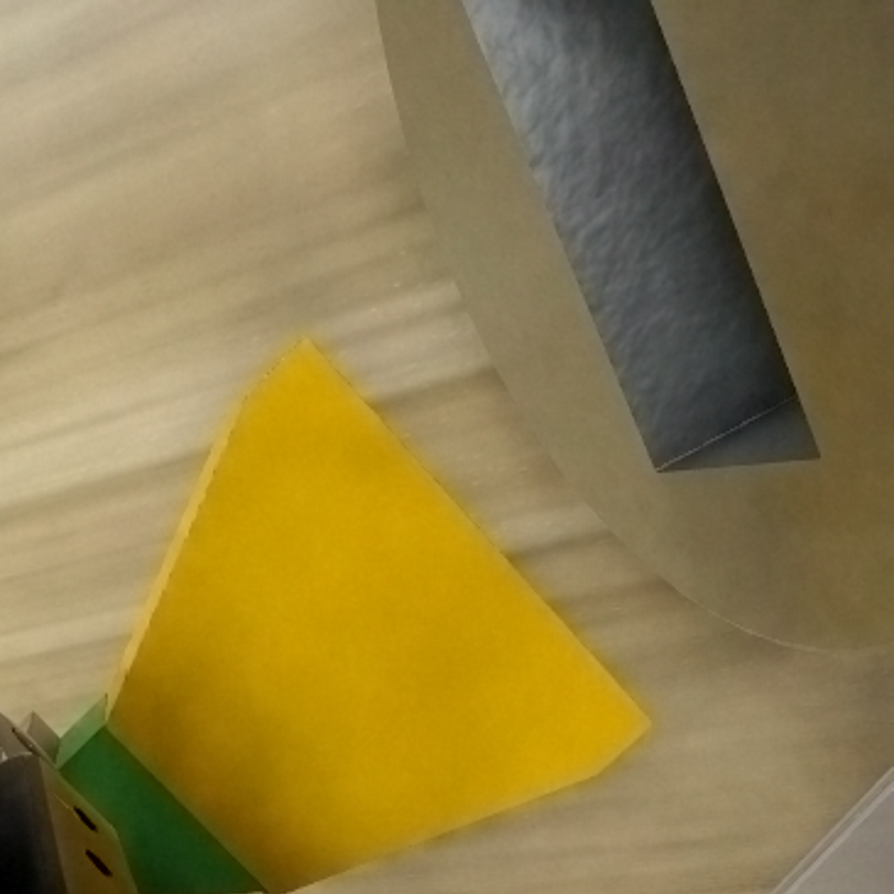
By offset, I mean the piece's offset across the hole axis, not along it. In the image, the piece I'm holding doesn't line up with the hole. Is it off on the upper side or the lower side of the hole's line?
lower
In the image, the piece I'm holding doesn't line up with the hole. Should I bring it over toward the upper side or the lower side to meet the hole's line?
upper
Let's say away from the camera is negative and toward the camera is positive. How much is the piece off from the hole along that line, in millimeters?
-24.8 mm
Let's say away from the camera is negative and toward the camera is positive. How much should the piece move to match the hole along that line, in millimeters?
+24.8 mm
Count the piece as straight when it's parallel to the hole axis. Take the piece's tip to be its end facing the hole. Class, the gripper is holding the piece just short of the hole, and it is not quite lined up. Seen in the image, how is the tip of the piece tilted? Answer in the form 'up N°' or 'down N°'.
up 16°
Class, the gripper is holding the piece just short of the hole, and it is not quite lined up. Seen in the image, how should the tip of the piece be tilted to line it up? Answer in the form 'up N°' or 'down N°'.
down 16°
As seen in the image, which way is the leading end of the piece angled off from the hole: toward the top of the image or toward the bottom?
top
